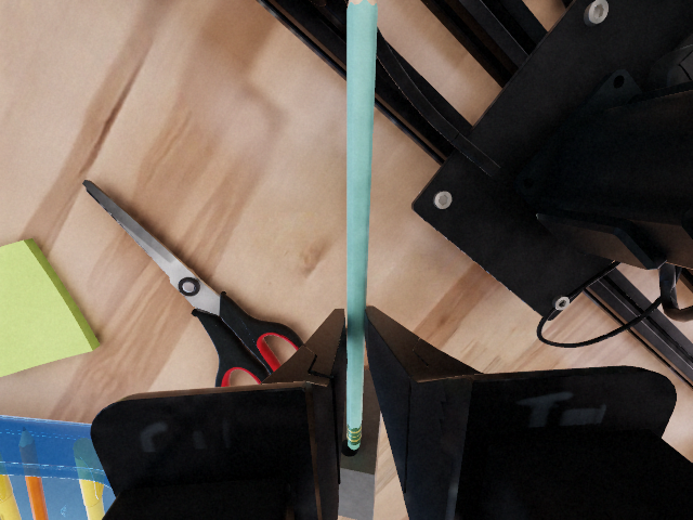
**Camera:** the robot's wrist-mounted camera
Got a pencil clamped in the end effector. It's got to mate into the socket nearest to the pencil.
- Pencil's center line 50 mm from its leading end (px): (355, 377)
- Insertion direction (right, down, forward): [0.00, 0.95, 0.30]
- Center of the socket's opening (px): (349, 447)
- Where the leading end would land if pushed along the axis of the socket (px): (353, 448)
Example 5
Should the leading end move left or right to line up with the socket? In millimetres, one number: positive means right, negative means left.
-2.3
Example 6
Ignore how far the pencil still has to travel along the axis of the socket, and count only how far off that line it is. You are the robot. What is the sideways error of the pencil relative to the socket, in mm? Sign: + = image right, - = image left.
+2.3 mm
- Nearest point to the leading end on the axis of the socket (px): (349, 443)
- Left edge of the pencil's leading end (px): (347, 444)
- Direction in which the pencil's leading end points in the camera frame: [0.00, 0.90, 0.44]
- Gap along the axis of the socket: 2.8 mm
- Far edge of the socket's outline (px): (349, 438)
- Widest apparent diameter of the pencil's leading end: 13 px
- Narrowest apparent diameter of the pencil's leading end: 12 px
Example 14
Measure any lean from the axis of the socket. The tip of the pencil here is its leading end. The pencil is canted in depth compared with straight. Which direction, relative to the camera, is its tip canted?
Away from the camera
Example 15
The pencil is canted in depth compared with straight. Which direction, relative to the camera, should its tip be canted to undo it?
Toward the camera
